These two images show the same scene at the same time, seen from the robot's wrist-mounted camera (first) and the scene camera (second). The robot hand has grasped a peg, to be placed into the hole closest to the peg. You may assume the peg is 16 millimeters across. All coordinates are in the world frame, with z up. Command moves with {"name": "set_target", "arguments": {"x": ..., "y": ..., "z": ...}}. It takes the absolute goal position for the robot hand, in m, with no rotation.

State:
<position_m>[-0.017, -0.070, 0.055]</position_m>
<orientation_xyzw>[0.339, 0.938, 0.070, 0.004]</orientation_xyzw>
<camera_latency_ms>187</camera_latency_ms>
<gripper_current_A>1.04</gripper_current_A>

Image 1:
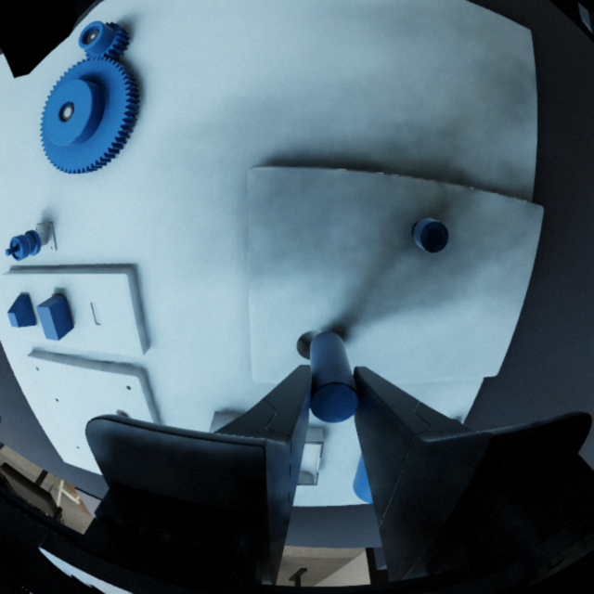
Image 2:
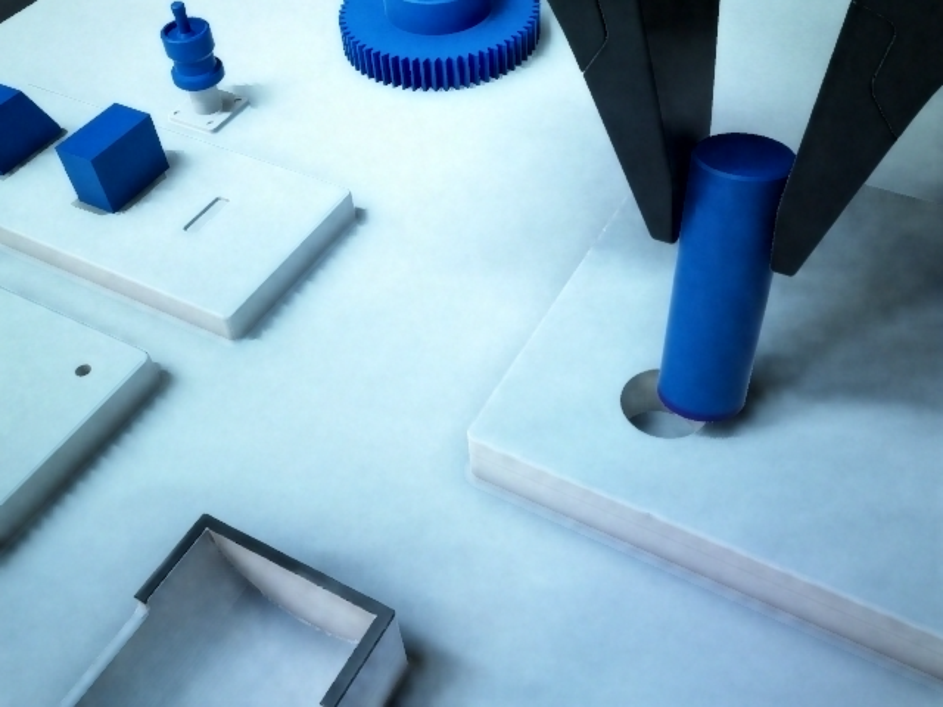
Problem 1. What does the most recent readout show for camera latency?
187 ms

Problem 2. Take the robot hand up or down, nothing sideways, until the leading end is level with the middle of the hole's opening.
{"name": "set_target", "arguments": {"x": -0.017, "y": -0.070, "z": 0.051}}
